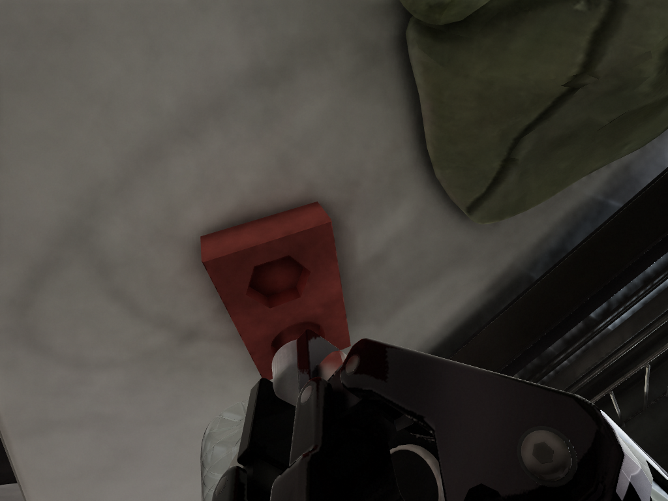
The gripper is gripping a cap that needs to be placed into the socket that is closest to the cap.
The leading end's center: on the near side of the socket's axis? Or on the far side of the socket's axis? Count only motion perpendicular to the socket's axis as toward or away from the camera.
Near side
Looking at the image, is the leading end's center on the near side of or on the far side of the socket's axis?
Near side
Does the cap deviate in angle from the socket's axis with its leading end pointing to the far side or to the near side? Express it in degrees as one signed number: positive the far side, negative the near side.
15
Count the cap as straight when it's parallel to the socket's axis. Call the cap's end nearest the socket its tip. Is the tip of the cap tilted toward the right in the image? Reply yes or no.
yes
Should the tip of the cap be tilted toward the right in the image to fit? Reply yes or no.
no
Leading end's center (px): (301, 363)
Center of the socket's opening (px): (298, 342)
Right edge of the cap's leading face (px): (330, 353)
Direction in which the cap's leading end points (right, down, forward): [-0.20, -0.36, 0.91]
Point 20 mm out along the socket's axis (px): (310, 375)
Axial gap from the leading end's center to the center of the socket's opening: 15.5 mm
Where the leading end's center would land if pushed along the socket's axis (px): (293, 337)
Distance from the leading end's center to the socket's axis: 5.4 mm
